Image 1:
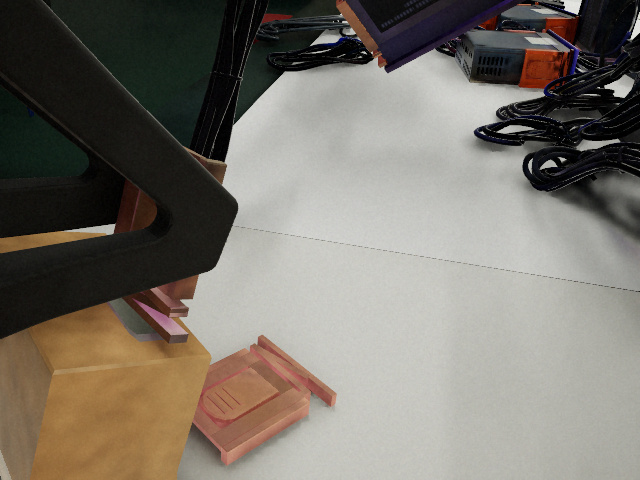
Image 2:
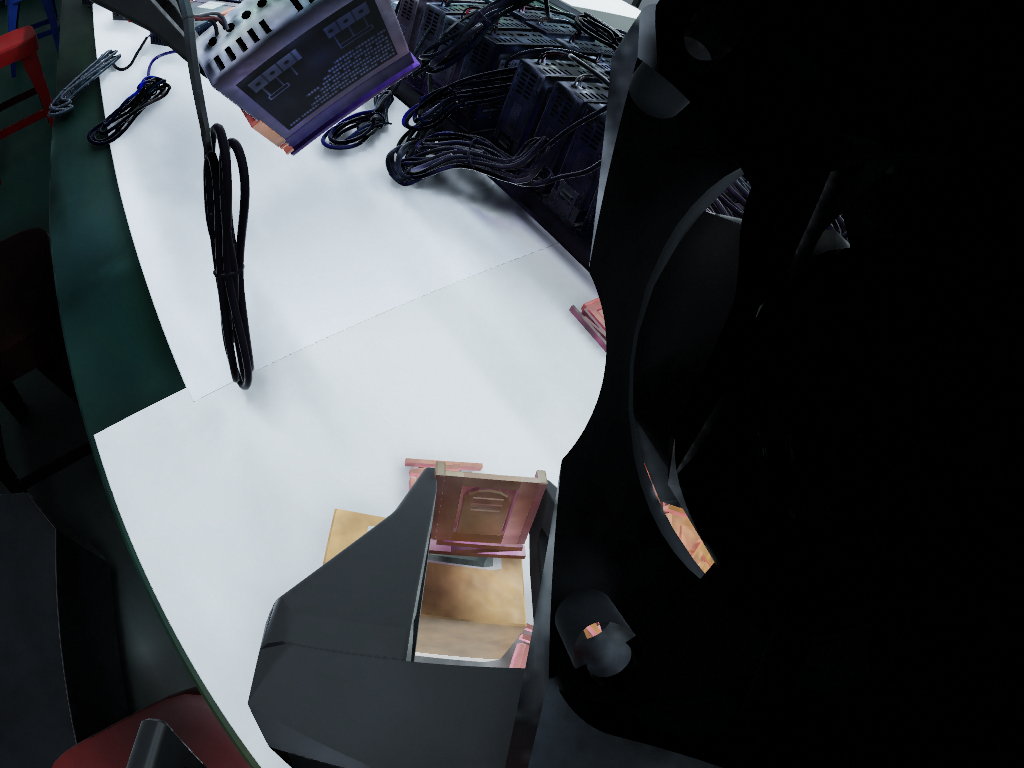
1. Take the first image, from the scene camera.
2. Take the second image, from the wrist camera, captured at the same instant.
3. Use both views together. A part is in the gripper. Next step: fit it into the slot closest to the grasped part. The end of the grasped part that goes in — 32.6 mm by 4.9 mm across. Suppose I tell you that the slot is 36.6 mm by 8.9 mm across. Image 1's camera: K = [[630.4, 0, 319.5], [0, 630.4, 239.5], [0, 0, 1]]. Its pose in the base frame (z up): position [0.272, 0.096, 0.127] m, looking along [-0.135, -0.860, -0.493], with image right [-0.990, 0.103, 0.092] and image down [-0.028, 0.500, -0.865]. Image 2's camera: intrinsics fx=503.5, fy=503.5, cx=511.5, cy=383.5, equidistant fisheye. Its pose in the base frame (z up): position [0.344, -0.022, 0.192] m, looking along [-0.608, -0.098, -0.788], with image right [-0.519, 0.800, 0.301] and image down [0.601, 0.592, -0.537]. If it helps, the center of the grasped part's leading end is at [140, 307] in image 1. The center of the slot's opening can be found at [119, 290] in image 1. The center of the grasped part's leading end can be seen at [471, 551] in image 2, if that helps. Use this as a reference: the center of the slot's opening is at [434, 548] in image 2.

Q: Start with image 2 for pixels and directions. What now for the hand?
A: Tilt the part's rear end 5° to the right, pivoting on its leading end. Shift the part 11 mm to the left and 3 mm nearer to the camera. Then guide it straight in.
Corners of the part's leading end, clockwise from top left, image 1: [100, 277], [116, 277], [186, 342], [168, 343]
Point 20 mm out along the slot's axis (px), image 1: [139, 209]
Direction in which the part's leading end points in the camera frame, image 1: [-0.28, 0.93, 0.22]
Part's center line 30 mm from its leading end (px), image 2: [488, 488]
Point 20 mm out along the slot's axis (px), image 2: [446, 511]
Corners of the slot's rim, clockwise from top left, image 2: [376, 526], [492, 544], [493, 568], [373, 551]
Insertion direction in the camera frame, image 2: [-0.28, 0.76, 0.59]
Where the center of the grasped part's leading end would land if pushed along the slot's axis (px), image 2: [470, 554]
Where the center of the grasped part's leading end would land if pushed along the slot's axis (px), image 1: [137, 315]
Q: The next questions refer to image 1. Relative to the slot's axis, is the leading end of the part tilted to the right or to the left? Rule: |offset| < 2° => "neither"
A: neither
